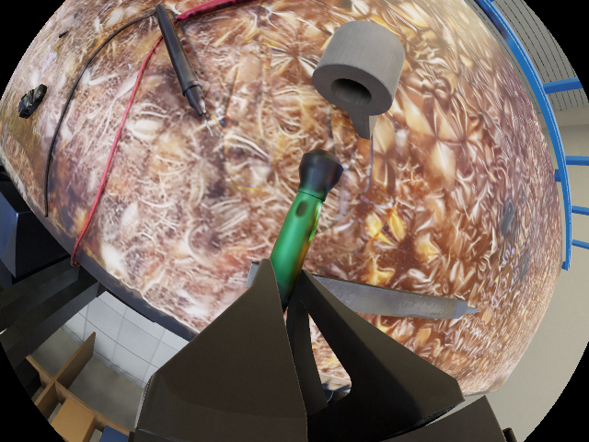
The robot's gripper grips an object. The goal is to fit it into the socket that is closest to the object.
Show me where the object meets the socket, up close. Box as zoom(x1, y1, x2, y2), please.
zoom(200, 40, 500, 340)
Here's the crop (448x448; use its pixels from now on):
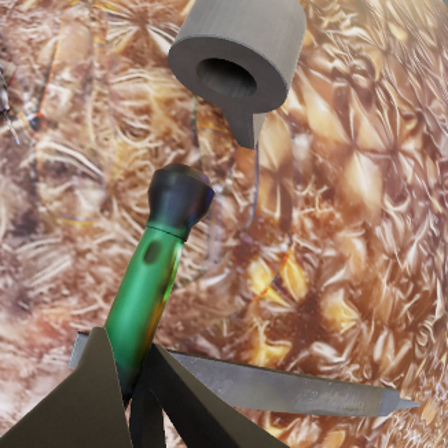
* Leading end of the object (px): (188, 172)
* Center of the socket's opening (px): (226, 79)
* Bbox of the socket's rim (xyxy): [195, 58, 257, 97]
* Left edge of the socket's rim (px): (195, 67)
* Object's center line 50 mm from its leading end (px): (129, 330)
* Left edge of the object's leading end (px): (163, 163)
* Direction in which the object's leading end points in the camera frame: [0.35, -0.94, -0.04]
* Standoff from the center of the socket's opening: 39.5 mm
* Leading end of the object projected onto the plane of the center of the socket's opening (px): (229, 71)
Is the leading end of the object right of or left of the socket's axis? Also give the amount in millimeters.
Right, 0.2 mm
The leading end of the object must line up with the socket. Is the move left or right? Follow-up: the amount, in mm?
Left, 0.2 mm
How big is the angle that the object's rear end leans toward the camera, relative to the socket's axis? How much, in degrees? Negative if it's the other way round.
+0.8
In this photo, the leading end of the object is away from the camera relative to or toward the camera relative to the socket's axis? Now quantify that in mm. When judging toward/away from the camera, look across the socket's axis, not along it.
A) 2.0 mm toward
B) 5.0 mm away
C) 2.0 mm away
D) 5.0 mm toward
D
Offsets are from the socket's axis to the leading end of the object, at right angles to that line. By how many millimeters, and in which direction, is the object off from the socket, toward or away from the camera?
5.0 mm toward the camera
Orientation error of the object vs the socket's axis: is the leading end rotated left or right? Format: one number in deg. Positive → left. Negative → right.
+2.0
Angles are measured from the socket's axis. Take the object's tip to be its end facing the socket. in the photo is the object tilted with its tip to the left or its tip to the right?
left
